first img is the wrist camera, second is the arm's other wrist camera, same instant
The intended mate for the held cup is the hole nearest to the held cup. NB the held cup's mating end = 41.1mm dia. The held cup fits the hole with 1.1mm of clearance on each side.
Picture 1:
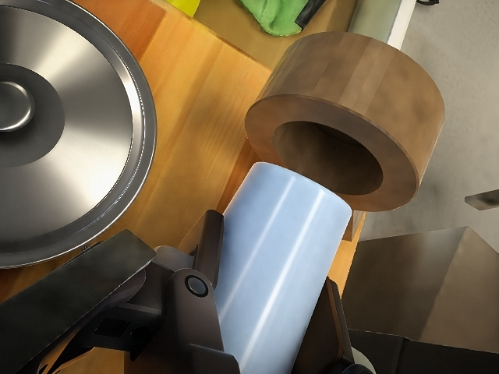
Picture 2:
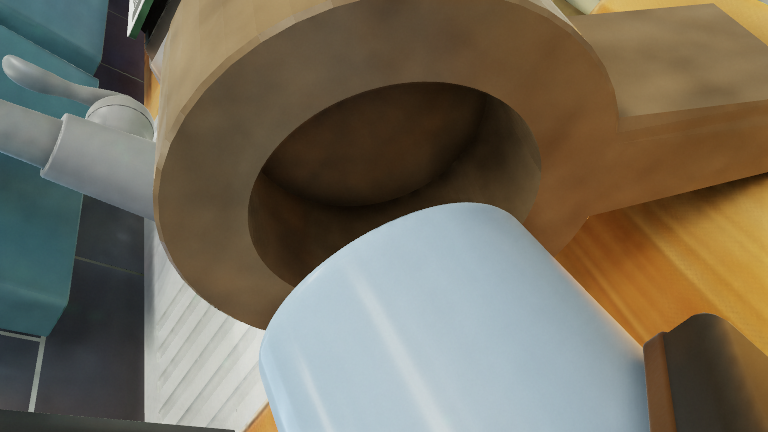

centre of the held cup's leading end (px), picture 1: [303, 186]
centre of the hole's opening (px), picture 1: [325, 160]
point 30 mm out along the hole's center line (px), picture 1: [290, 229]
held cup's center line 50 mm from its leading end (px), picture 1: [236, 317]
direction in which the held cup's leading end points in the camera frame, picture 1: [0.46, -0.88, 0.12]
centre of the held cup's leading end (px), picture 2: [395, 304]
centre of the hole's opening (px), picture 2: [399, 210]
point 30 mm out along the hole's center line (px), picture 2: [461, 394]
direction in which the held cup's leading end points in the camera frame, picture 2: [-0.46, -0.69, 0.56]
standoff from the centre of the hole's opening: 15 mm
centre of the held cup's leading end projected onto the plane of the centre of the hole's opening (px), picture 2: [371, 222]
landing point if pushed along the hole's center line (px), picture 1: [320, 153]
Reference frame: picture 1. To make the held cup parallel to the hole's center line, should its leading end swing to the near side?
no
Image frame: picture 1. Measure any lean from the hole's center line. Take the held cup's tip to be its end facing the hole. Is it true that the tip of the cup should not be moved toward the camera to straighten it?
Yes
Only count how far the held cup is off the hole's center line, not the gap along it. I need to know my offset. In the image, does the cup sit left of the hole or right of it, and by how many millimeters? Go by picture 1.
Left of it, 3 mm
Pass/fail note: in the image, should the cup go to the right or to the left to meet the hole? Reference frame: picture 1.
To the right
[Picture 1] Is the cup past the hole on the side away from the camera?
No
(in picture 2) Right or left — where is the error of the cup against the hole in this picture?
Left
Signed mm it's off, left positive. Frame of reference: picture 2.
4 mm
